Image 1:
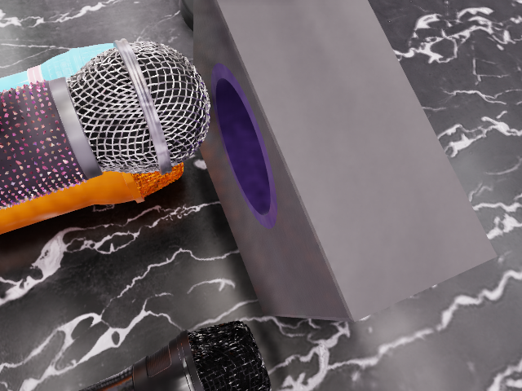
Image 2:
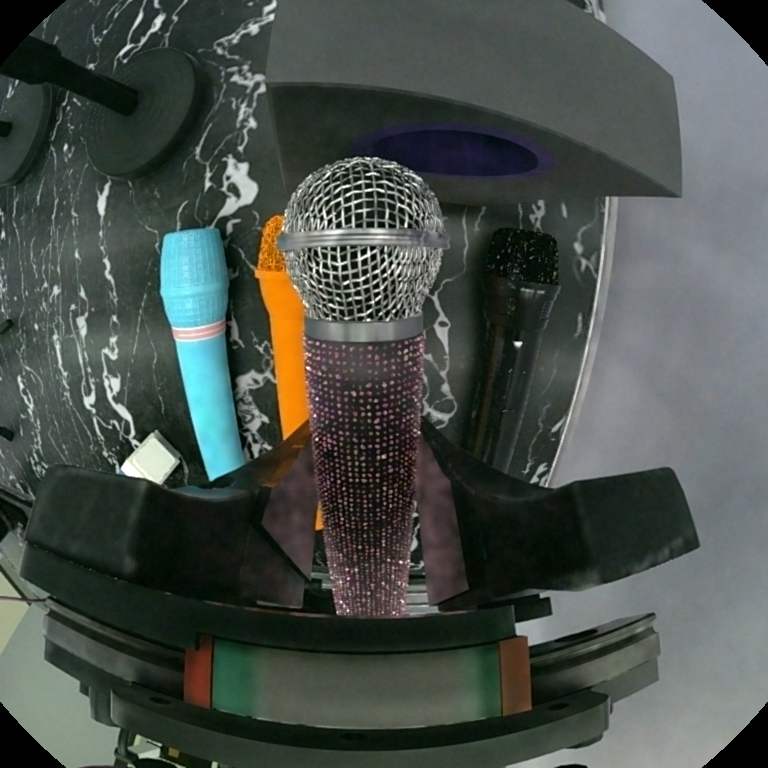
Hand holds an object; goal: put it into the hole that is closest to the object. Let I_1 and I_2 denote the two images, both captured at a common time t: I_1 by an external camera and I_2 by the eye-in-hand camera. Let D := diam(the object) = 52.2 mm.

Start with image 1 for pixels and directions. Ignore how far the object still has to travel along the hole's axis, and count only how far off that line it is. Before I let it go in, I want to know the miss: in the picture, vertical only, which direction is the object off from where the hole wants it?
Up
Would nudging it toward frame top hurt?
Yes
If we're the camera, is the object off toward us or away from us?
away from us
